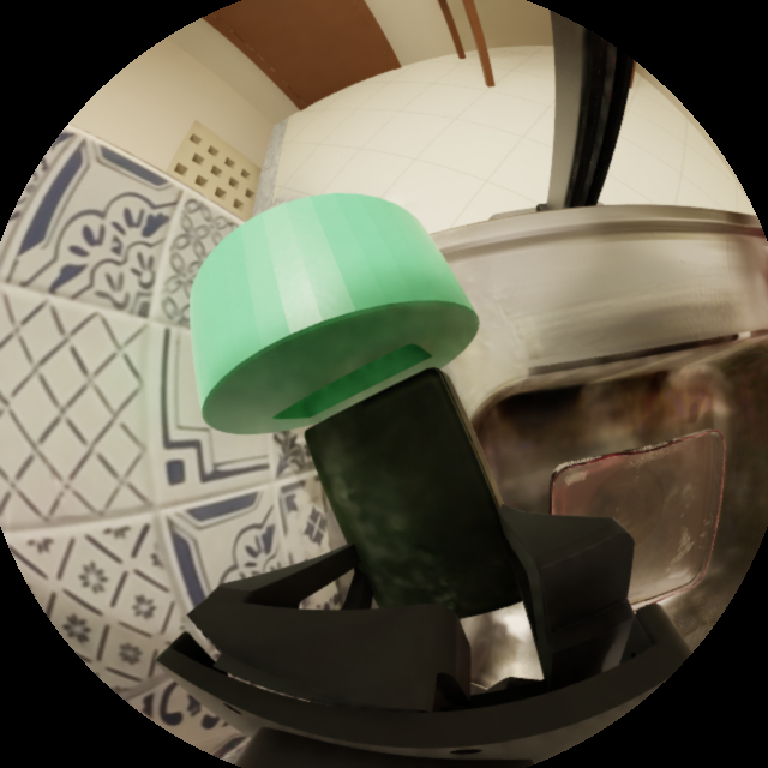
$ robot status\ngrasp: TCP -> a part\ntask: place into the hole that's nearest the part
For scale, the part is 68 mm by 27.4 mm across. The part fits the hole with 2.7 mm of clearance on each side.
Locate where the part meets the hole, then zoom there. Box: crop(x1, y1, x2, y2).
crop(120, 240, 530, 650)
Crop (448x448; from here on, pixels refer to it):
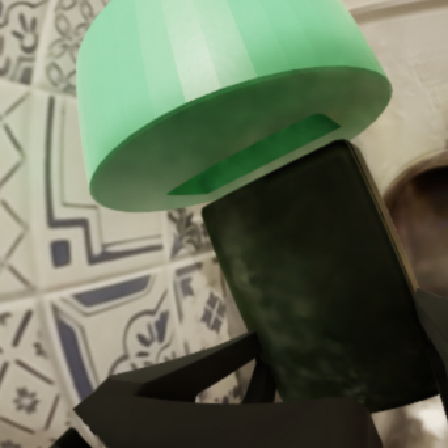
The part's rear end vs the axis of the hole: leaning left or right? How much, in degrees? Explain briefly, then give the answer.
Leading end at x=274, y=175
50 mm back along its center line: x=322, y=290
If it were straight, that would be at x=320, y=291
The difference has a component of 2.2 px right
At about 2.55 px/mm, that's 2.2 / 2.55 = 0.9 mm
Its rear end leans asin(0.9 / 50) = 1° that way, so its leading end points left
=> right, 1°
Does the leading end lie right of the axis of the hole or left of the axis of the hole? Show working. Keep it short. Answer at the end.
Leading end at x=274, y=175, hole at x=248, y=161
Gap along the axis ≈ 8.2 mm
Pushed straight in, it lands at x=267, y=156
Its miss has a component of 18.7 px right
Scale that way ≈ 2.48 px/mm
Offset = 18.7 / 2.48 = 7.5 mm
=> right
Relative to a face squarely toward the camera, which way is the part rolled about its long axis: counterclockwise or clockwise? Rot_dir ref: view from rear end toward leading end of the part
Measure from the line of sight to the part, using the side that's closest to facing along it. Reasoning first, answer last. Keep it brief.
Across its leading end, its midline runs from x=213, y=205 to x=347, y=138
Square to the camera, that would run from x=199, y=205 to x=348, y=145
So it's rolled about 23° counterclockwise
=> counterclockwise
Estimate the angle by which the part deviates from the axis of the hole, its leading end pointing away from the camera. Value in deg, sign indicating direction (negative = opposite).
0
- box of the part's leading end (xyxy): [194, 133, 354, 207]
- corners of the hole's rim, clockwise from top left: x=158, y=196, x=318, y=109, x=341, y=126, x=206, y=194
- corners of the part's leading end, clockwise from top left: x=194, y=207, x=339, y=133, x=354, y=142, x=229, y=203
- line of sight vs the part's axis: 79°
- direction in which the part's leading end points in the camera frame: [-0.38, -0.90, 0.23]
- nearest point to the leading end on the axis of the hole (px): x=255, y=180
